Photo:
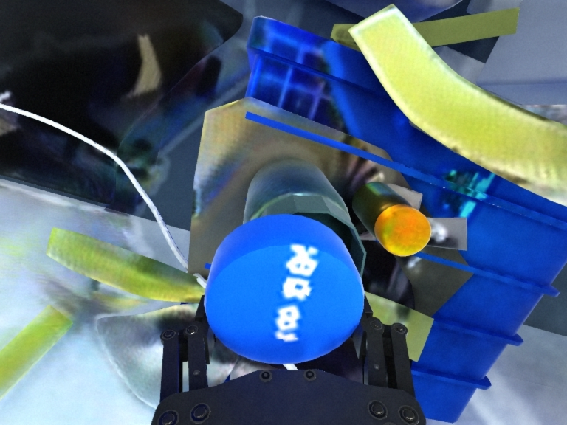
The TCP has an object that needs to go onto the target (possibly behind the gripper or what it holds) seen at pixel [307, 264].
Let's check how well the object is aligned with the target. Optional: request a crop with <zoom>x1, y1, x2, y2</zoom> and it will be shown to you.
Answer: <zoom>130, 100, 400, 370</zoom>
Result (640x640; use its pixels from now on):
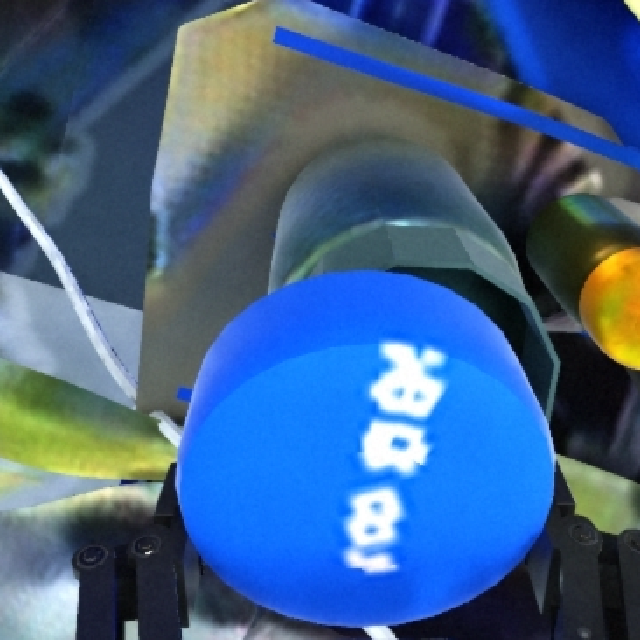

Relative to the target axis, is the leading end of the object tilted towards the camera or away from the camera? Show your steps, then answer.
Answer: Leading end at (360, 416)
30 mm back along its center line: (366, 515)
If it were straight, that would be at (369, 502)
The difference has a component of 12.1 px away from the camera
At about 4.42 px/mm, that's 12.1 / 4.42 = 2.7 mm
Its back end leans asin(2.7 / 30) = 5° that way, so its leading end points towards the camera
So: Towards

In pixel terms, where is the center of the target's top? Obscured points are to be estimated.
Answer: (420, 390)

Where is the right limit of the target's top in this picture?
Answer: (559, 365)

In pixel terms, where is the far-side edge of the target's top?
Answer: (438, 505)

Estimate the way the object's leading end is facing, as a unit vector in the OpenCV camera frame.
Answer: [-0.04, -0.44, 0.90]

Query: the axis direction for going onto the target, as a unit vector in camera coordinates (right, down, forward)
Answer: [-0.06, -0.35, 0.93]

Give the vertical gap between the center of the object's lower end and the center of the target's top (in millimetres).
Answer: 10.1

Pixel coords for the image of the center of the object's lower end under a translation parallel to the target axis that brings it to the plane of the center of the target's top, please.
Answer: (358, 392)

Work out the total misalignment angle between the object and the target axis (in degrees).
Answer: 6
